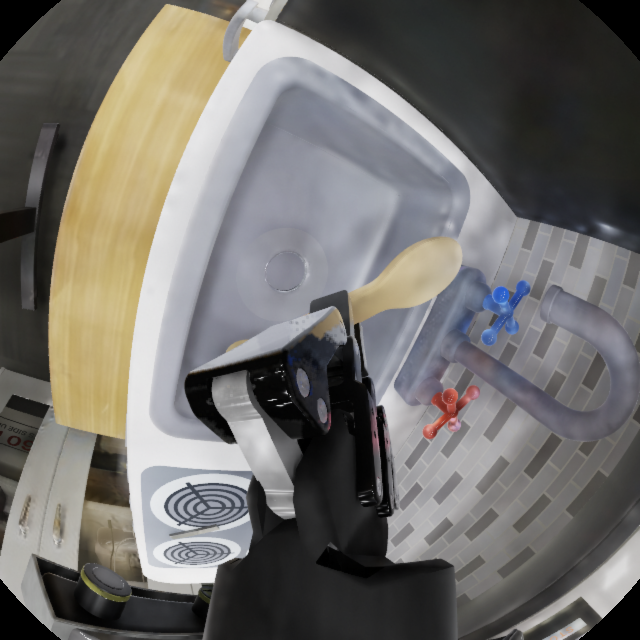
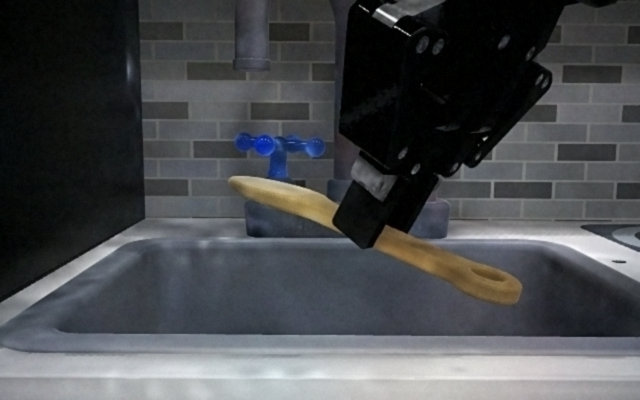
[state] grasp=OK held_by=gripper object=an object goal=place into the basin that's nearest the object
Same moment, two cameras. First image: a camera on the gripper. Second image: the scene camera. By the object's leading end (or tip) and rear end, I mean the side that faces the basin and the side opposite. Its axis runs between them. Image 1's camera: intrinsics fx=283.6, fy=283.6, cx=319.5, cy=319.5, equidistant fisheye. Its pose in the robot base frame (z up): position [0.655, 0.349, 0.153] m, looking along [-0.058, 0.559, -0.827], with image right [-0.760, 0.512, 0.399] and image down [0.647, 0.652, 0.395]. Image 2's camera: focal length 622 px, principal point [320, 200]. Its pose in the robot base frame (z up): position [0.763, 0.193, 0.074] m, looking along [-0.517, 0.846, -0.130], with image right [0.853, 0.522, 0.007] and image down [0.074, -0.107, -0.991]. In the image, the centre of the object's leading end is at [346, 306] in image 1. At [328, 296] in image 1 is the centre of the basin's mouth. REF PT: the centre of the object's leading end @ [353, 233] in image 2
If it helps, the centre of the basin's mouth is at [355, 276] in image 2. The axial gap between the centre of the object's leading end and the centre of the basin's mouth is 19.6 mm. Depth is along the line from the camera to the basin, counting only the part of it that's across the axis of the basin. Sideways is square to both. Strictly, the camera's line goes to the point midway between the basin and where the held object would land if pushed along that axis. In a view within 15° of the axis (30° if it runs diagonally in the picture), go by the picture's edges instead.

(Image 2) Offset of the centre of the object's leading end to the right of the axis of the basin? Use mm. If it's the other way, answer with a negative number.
-1.5

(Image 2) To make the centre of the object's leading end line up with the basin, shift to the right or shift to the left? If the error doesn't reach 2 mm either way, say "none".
none

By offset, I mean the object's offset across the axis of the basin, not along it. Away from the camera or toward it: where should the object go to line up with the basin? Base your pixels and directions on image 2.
Toward it

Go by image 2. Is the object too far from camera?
Yes

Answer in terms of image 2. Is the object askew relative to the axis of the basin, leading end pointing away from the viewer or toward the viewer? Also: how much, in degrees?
away, 4°

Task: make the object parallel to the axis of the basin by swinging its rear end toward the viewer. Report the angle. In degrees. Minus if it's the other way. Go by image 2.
-4

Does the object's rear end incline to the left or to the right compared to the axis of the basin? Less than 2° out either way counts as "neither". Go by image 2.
right

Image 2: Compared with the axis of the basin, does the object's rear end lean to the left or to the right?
right
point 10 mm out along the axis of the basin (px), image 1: [335, 302]
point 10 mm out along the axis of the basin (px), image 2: [355, 255]
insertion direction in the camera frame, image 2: [-0.01, 0.99, 0.13]
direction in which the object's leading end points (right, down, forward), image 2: [-0.24, 0.95, 0.21]
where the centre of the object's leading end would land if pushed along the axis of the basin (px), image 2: [352, 275]
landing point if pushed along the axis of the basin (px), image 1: [331, 295]

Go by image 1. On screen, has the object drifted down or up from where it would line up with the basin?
Up

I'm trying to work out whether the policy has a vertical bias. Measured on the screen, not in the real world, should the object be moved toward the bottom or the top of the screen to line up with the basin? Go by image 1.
Bottom
